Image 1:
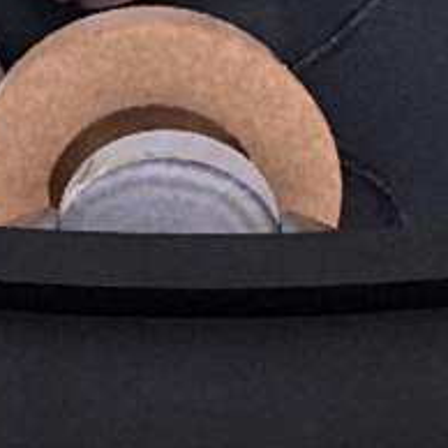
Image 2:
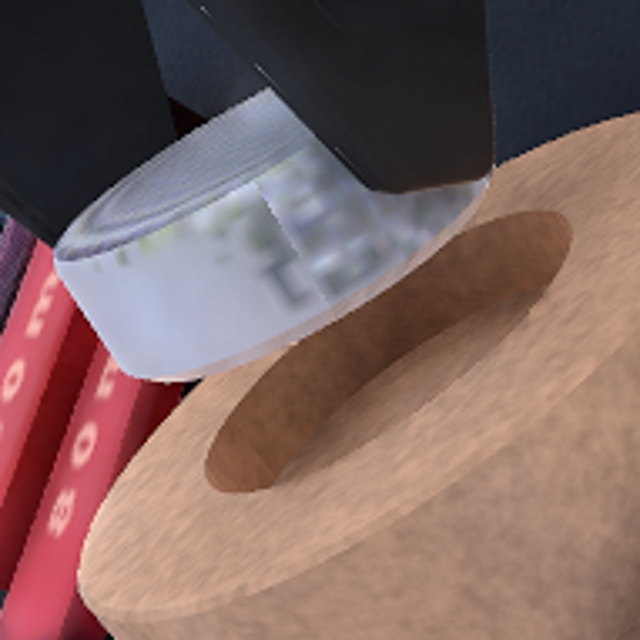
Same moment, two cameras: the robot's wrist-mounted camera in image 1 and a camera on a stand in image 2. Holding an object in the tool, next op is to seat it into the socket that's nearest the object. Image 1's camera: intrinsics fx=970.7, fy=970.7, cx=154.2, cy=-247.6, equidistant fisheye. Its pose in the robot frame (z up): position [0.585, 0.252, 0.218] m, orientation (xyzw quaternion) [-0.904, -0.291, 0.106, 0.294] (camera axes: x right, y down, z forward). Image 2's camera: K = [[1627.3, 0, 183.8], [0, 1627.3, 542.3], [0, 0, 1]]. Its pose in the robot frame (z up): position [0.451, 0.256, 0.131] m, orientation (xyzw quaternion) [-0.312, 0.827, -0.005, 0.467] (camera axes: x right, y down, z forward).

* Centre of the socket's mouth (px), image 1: (154, 205)
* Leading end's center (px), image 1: (169, 224)
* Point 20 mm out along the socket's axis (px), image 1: (161, 249)
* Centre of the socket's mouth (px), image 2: (379, 348)
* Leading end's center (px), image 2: (309, 274)
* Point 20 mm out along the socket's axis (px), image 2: (245, 164)
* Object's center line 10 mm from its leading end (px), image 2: (254, 174)
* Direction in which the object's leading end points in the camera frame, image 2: [0.50, 0.80, 0.34]
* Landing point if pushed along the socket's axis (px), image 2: (365, 351)
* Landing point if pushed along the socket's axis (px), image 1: (165, 207)
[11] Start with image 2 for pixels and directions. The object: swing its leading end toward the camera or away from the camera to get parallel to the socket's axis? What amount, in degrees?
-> 1° toward
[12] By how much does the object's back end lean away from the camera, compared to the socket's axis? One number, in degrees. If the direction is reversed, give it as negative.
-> -1
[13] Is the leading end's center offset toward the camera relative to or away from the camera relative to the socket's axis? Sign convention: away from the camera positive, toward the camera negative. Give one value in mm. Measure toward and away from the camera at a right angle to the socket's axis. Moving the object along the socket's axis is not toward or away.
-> 1.7
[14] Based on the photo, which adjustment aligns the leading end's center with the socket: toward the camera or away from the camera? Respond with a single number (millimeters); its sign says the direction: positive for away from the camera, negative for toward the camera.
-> -1.7
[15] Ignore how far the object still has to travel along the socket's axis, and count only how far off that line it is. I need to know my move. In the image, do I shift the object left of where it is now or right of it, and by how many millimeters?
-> Right of it, 1.1 mm
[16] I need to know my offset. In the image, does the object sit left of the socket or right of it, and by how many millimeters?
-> Left of it, 1.1 mm
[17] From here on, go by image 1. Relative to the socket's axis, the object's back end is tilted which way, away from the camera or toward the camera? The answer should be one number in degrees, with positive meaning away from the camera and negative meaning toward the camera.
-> 4
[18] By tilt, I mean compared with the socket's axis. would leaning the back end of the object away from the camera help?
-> no
